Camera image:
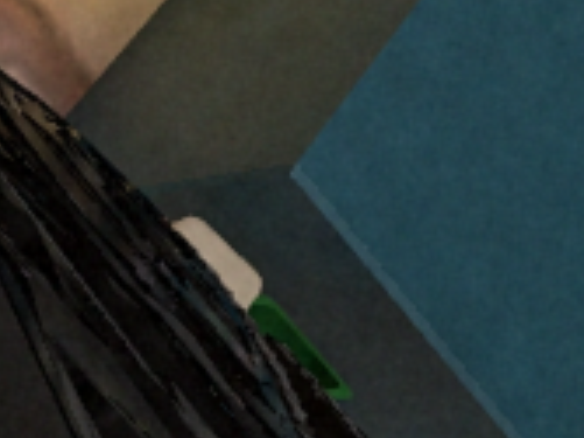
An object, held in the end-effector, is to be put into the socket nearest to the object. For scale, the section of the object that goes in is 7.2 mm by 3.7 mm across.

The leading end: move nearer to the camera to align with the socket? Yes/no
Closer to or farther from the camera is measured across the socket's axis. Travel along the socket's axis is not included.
no
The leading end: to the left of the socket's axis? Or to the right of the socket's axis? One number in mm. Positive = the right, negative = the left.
-7.0
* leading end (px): (221, 249)
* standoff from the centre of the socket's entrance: 1.2 mm
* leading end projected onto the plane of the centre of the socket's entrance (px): (231, 235)
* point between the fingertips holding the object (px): (145, 326)
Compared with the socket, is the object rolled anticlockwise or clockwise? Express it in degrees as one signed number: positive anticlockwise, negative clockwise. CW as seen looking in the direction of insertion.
11
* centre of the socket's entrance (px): (287, 347)
